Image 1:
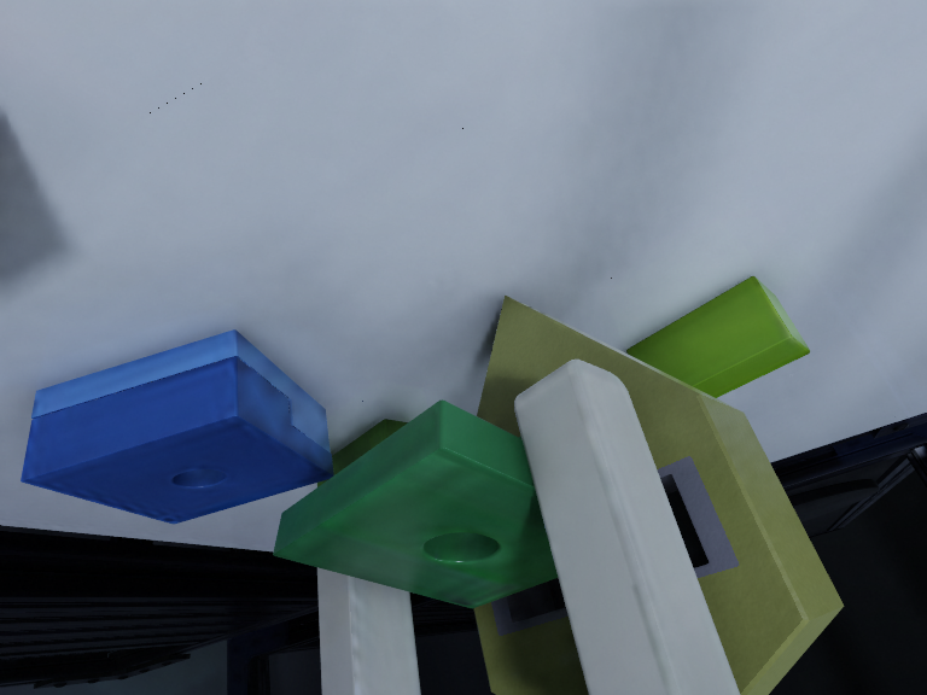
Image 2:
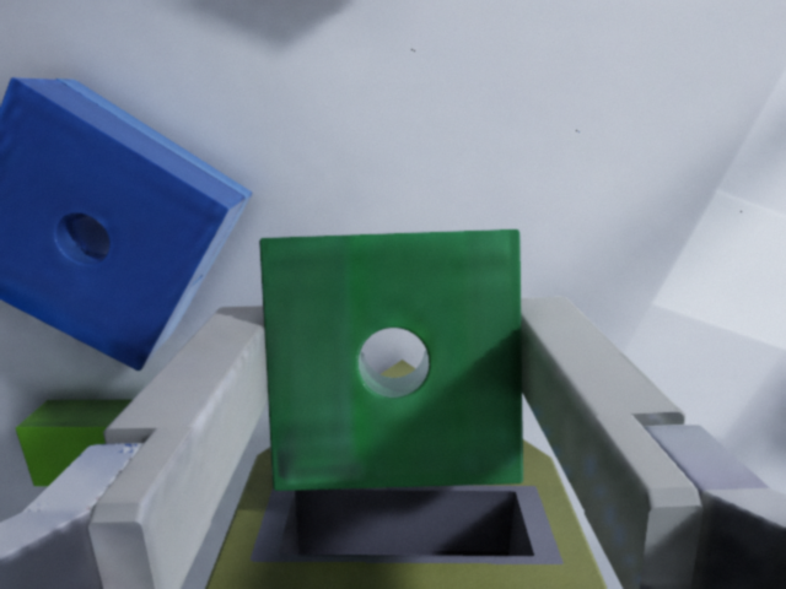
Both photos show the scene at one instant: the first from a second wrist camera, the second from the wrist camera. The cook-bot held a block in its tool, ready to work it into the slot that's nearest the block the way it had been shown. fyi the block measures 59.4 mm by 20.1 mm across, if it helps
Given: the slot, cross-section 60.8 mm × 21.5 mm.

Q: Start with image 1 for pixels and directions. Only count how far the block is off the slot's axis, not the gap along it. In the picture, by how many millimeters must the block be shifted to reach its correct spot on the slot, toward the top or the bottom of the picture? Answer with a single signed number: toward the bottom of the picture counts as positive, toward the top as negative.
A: +3.8 mm
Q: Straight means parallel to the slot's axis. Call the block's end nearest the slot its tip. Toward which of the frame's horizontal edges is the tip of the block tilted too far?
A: Toward the bottom edge
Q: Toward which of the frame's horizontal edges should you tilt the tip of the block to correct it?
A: Toward the top edge
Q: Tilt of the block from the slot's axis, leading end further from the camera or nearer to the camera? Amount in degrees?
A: Nearer, 7 degrees
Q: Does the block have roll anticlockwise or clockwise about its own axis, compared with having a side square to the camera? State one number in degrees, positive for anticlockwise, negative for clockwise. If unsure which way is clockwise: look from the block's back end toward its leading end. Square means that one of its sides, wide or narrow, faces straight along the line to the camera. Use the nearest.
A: 33
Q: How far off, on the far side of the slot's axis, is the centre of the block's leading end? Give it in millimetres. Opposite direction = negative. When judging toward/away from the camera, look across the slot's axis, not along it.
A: 3.1
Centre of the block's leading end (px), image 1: x=548, y=540
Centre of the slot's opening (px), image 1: x=586, y=554
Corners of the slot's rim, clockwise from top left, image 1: x=494, y=546, x=671, y=473, x=709, y=563, x=512, y=623
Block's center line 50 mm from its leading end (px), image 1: x=389, y=479
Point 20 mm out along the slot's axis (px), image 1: x=541, y=556
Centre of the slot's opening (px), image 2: x=405, y=520
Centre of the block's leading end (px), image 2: x=397, y=470
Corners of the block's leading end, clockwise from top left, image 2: x=290, y=457, x=506, y=451, x=523, y=484, x=272, y=491
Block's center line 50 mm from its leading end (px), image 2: x=391, y=274
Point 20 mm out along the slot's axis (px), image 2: x=406, y=456
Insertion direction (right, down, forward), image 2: [0.00, 0.93, 0.36]
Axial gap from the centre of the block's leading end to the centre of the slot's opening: 12.2 mm
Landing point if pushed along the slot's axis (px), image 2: x=397, y=507
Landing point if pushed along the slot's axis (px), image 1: x=574, y=539
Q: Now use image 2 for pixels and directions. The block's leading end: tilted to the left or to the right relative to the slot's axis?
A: Right
